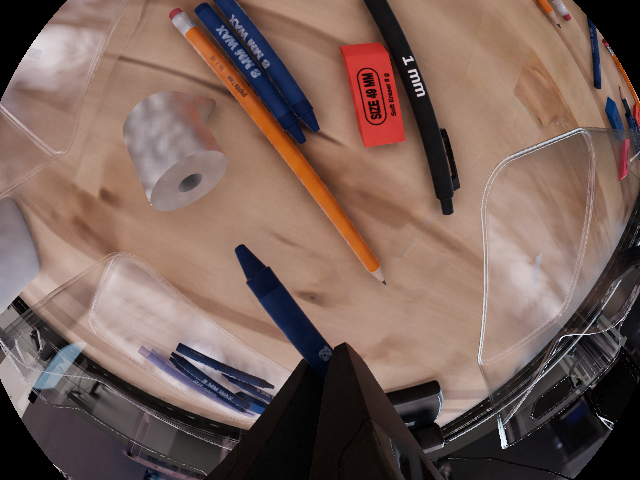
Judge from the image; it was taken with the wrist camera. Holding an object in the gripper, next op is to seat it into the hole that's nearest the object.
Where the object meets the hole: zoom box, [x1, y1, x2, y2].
[70, 130, 310, 370]
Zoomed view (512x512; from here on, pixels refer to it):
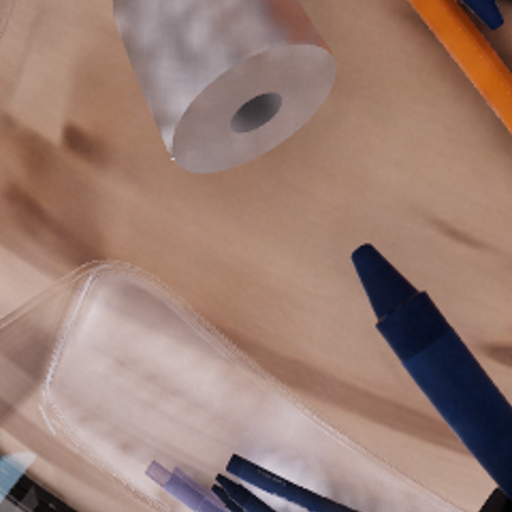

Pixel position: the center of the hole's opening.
[256, 113]

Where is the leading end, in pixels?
[359, 248]

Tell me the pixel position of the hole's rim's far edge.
[263, 124]

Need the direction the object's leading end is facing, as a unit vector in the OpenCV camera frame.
[-0.58, -0.82, -0.02]

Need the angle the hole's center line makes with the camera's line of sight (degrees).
61.3

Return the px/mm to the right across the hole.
6.7

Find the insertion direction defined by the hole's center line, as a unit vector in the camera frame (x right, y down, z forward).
[-0.59, -0.81, 0.00]

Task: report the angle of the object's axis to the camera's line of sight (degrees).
81.4

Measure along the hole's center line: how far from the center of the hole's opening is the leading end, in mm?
26.7 mm

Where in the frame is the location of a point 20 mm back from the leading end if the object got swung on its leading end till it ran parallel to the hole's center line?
[450, 375]

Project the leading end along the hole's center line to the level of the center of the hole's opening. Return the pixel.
[261, 93]

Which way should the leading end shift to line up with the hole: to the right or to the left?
left

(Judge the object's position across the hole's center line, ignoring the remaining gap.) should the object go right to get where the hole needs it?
no

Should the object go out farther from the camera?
Yes

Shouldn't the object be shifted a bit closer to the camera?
No
